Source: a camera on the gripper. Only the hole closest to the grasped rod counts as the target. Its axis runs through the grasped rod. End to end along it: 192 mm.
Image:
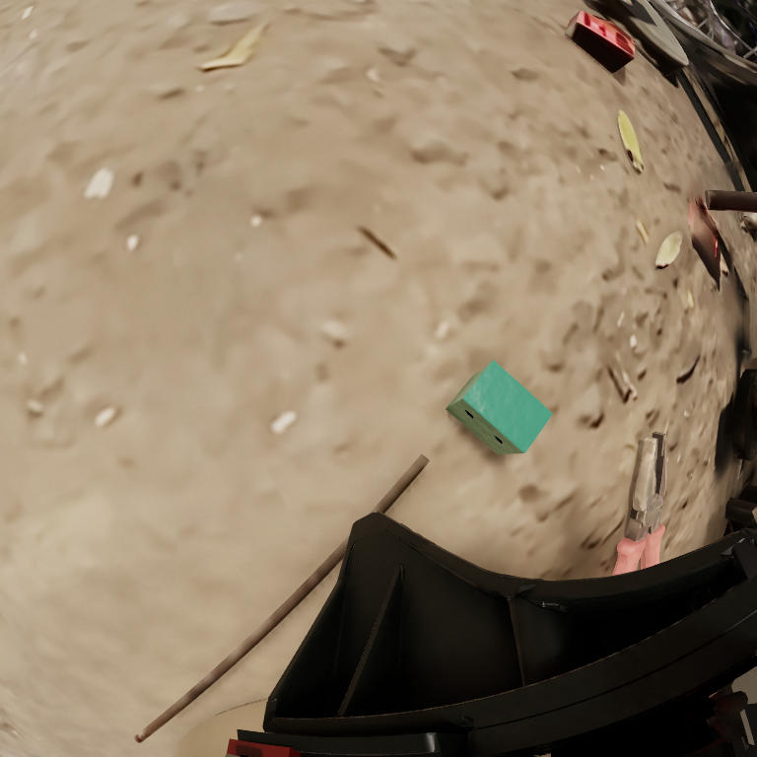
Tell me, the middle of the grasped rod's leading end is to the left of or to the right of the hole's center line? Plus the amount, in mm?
1.7 mm left
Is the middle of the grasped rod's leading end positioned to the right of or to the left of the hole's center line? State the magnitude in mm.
1.7 mm left
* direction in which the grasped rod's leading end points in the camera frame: [0.66, -0.70, 0.25]
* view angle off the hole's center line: 75 degrees
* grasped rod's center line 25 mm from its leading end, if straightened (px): [382, 508]
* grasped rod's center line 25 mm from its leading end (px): [382, 508]
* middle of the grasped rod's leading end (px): [426, 458]
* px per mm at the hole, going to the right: 2.6
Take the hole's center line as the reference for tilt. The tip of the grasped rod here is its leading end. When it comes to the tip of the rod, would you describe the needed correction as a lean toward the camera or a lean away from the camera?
Toward
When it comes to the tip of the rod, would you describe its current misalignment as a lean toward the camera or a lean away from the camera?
Away
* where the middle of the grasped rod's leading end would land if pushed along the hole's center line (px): [465, 411]
